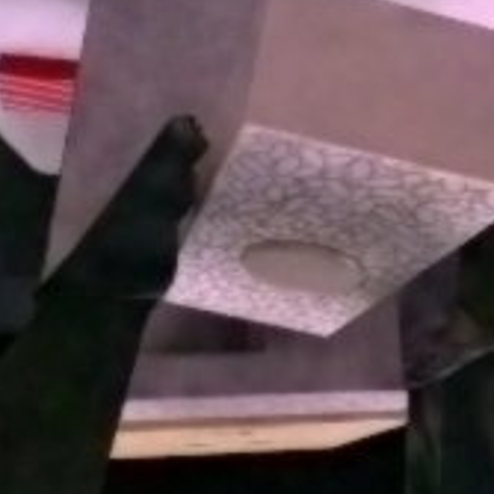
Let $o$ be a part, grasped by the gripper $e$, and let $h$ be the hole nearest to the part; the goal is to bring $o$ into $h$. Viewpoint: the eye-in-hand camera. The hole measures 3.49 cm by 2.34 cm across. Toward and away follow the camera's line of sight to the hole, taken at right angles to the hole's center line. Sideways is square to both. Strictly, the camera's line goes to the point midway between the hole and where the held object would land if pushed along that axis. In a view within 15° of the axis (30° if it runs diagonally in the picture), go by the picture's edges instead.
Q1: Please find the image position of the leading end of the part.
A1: (252, 258)
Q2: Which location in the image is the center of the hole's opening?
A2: (178, 288)
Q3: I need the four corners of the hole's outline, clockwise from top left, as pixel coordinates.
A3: (96, 228), (260, 232), (265, 352), (80, 355)
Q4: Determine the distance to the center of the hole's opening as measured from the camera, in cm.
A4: 13.6 cm
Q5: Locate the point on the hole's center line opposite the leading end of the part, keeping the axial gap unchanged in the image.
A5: (182, 278)
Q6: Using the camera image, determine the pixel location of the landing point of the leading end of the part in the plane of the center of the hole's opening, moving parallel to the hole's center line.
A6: (245, 269)
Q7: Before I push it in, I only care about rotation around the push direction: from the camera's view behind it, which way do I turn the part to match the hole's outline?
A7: Counterclockwise
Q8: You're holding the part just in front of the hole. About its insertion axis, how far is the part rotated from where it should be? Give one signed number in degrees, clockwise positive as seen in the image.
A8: +11°
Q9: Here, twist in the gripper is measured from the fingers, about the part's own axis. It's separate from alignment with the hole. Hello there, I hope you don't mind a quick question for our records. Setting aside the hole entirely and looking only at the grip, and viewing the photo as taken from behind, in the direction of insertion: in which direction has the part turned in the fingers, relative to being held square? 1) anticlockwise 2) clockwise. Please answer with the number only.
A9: 2
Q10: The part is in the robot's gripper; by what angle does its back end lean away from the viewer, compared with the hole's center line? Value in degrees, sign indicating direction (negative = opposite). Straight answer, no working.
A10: 0
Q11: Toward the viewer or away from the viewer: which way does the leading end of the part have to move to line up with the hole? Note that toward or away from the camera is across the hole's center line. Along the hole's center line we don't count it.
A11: Toward
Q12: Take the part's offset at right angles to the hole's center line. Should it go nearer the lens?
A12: Yes
